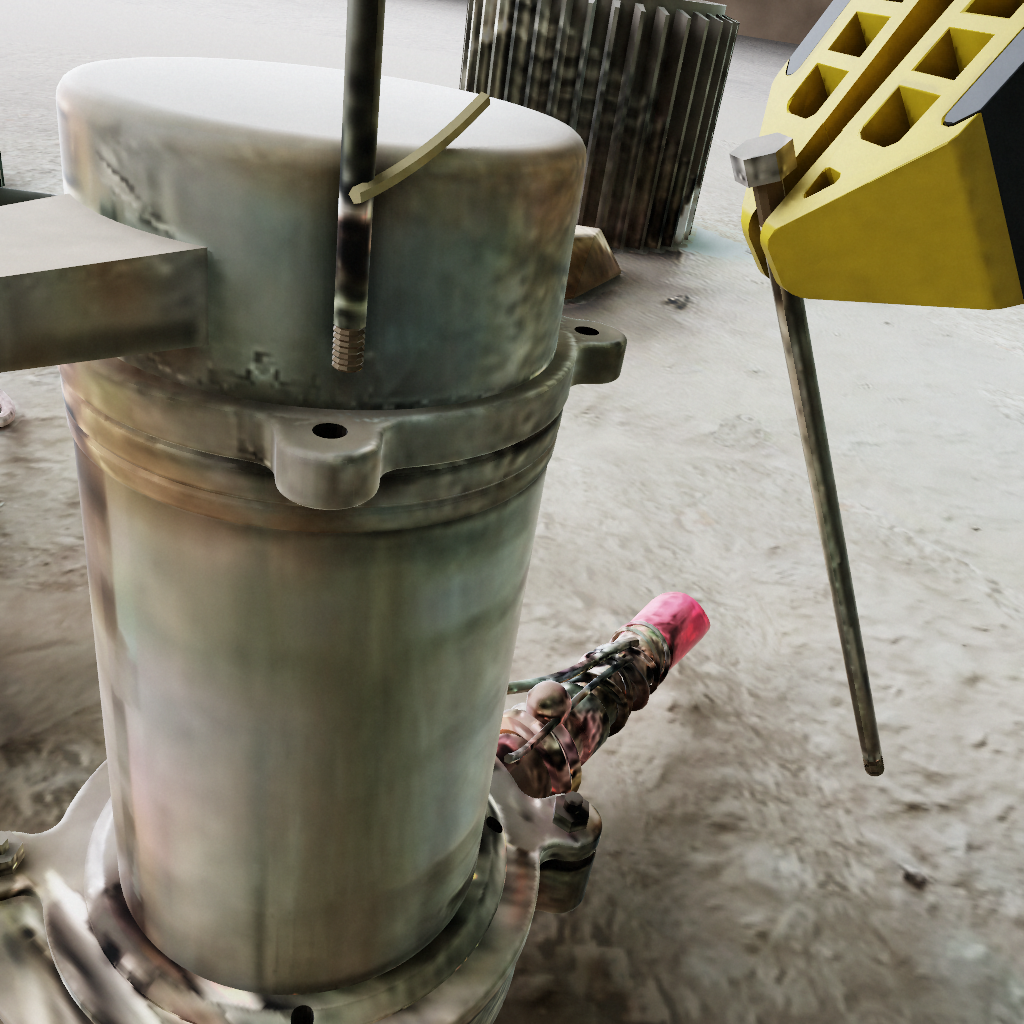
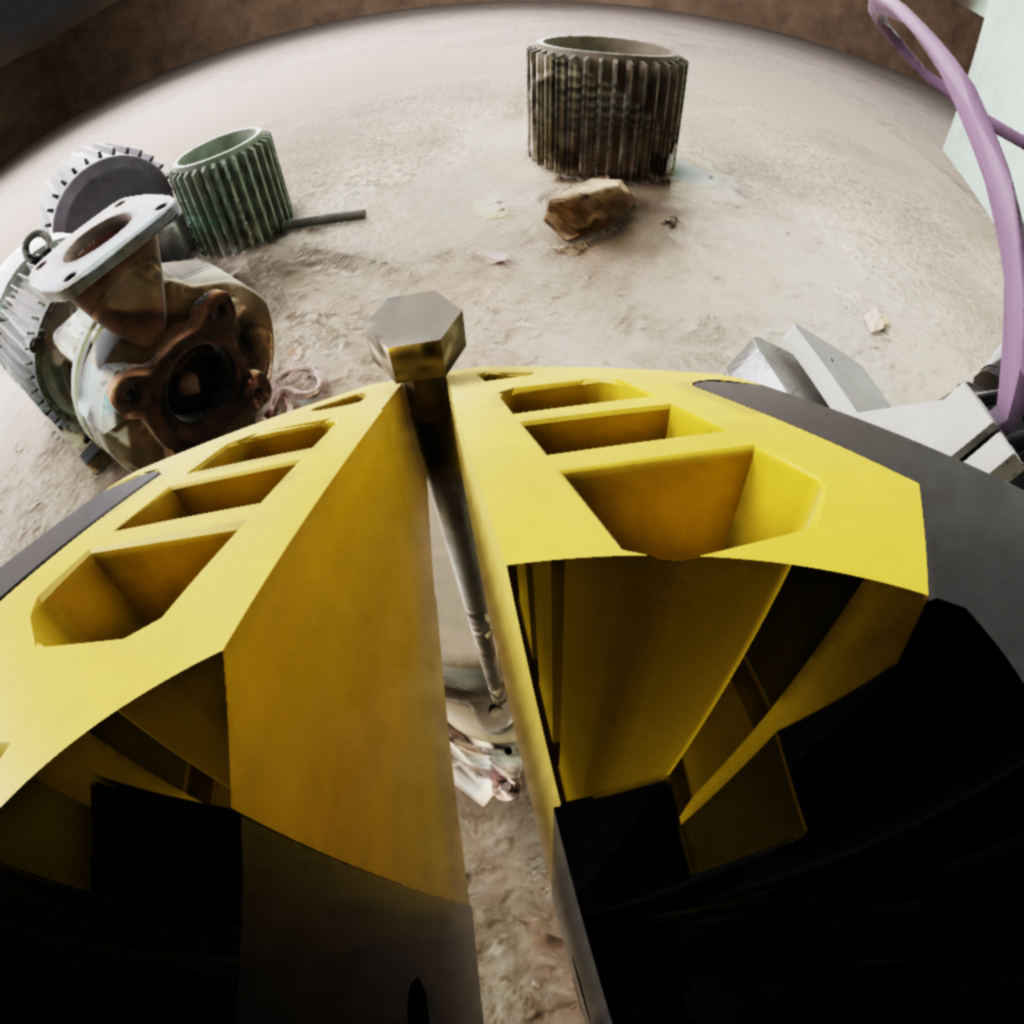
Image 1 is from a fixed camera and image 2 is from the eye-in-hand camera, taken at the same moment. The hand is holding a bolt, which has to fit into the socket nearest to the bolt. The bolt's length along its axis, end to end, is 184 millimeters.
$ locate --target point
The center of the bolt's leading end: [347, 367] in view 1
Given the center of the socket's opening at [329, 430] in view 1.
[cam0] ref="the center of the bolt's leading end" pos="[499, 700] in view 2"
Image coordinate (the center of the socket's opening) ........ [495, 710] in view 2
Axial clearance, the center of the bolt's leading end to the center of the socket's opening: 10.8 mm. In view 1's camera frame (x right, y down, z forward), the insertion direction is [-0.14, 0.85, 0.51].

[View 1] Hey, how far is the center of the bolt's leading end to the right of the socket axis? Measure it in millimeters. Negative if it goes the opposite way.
2.4

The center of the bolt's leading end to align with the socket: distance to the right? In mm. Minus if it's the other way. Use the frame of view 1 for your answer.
-2.4

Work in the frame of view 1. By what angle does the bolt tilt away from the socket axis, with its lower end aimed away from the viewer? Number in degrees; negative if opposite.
-1

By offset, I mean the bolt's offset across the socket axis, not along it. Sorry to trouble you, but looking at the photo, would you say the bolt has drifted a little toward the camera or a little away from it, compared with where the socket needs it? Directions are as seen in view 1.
away

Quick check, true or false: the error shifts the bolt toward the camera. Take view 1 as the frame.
False
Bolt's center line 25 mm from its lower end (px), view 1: [355, 214]
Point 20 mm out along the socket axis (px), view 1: [334, 317]
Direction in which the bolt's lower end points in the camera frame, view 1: [-0.13, 0.86, 0.50]
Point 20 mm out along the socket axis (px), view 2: [492, 701]
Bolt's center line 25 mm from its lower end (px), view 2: [495, 686]
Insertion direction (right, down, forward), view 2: [0.03, 0.52, 0.85]
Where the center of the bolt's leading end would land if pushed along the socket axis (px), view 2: [500, 704]
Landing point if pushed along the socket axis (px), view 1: [344, 426]

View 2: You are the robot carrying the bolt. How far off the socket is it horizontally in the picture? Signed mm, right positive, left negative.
+2.2 mm

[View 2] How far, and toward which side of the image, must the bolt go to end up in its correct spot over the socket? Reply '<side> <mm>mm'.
left 2.2mm
